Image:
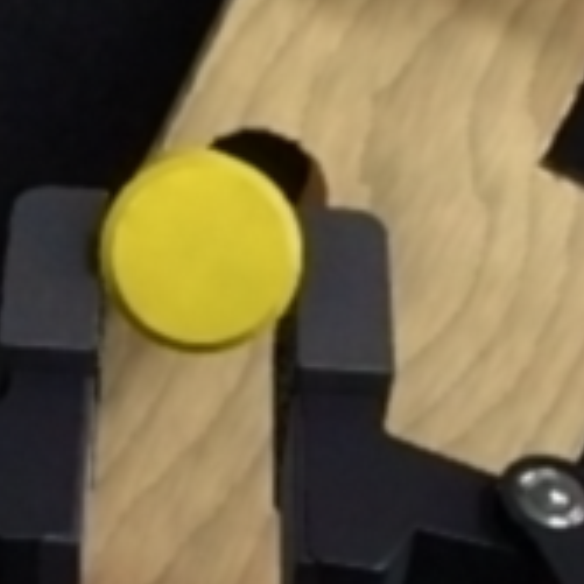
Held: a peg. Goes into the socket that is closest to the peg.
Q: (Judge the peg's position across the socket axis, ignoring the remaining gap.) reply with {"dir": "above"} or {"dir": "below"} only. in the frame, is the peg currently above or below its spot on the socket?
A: {"dir": "below"}

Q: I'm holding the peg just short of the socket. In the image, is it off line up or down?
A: down

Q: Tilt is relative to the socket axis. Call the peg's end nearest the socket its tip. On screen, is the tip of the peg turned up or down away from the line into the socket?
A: down

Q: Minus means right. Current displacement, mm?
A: 7 mm

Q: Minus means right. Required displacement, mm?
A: -7 mm
